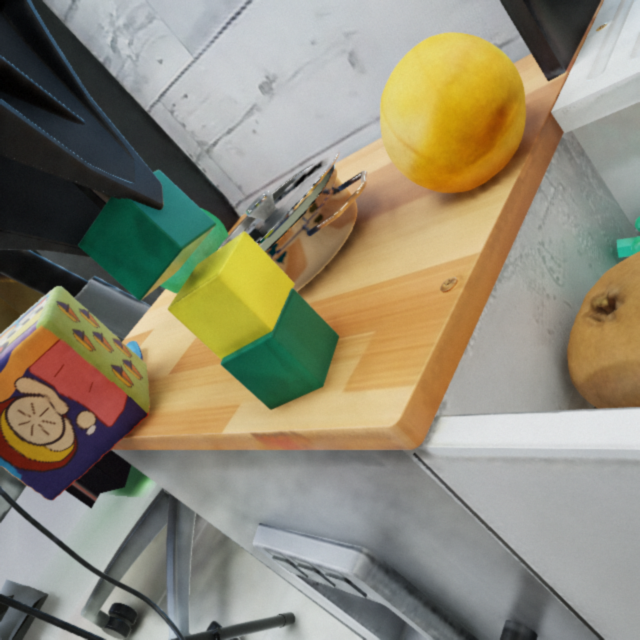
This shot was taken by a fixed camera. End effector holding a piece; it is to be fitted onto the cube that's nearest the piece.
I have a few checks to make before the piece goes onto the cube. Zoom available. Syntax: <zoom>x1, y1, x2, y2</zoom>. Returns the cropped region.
<zoom>70, 180, 250, 360</zoom>
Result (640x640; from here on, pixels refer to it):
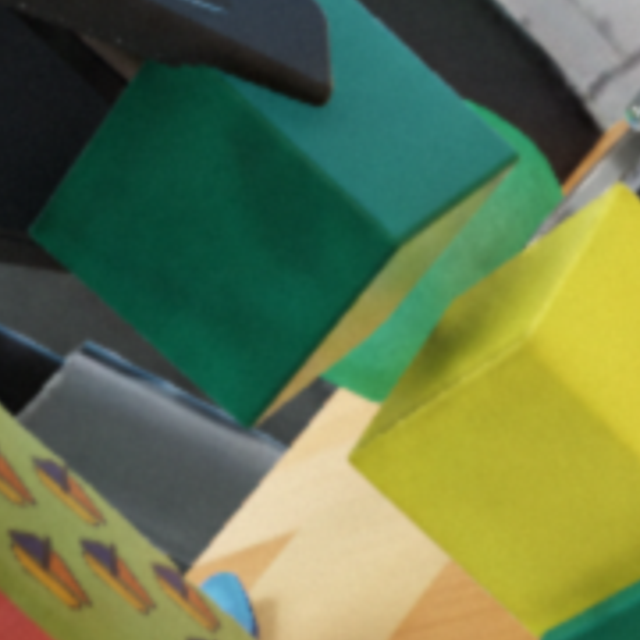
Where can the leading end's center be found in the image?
(389, 291)
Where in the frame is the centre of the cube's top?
(482, 317)
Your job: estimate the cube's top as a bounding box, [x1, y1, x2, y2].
[340, 174, 621, 463]
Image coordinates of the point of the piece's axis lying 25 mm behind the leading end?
(203, 120)
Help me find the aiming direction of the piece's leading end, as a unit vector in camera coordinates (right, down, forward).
[0.72, 0.68, 0.12]
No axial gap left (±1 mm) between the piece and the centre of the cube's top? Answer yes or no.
No
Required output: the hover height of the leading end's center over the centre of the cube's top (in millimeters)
8.8 mm
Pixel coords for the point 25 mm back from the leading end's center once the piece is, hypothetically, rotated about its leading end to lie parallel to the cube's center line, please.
(202, 114)
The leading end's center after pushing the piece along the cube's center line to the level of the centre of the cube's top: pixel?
(451, 350)
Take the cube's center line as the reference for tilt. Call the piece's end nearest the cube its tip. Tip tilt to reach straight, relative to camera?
15° away from the camera.
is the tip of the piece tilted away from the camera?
no
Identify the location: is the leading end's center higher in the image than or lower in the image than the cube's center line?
Lower
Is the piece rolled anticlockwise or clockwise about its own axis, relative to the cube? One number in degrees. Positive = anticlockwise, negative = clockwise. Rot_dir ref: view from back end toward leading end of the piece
9
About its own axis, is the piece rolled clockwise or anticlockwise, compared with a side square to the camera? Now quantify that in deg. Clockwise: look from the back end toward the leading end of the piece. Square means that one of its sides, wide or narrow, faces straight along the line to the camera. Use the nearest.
Clockwise, 35 degrees
